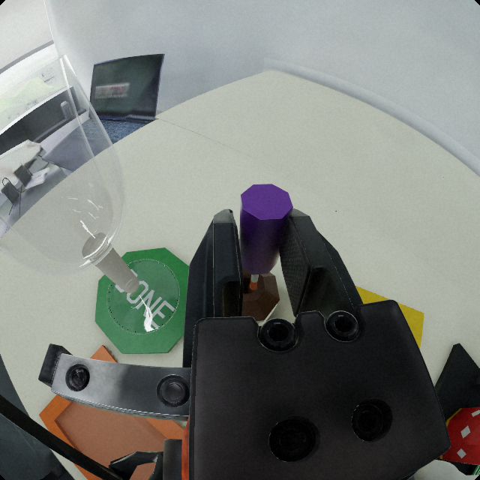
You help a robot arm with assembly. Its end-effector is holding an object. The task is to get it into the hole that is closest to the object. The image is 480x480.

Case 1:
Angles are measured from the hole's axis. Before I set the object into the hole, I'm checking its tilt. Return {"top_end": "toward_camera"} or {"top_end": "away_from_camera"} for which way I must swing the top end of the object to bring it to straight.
{"top_end": "toward_camera"}
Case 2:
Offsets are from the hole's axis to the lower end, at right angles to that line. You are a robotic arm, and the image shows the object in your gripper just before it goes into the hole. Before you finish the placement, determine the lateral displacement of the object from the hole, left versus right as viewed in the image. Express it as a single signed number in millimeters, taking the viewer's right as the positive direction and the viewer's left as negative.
+4 mm
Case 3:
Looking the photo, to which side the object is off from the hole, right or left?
Right
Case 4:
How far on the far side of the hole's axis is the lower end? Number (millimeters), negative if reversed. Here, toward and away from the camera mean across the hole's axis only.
-2
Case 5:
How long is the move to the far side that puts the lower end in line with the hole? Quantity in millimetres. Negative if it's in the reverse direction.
2
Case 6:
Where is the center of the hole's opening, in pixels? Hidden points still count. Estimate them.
(247,284)
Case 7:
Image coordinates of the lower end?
(252,287)
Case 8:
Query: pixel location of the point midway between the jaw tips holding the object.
(258,210)
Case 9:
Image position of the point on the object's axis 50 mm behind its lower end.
(260,242)
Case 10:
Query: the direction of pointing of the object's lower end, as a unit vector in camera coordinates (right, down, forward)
[-0.02, 0.58, 0.81]
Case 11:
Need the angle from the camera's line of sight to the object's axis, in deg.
24.0°
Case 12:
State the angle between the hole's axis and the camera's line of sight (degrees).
21.9°
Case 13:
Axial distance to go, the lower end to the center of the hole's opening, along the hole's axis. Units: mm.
2 mm
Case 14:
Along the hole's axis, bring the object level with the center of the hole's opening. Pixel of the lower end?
(252,289)
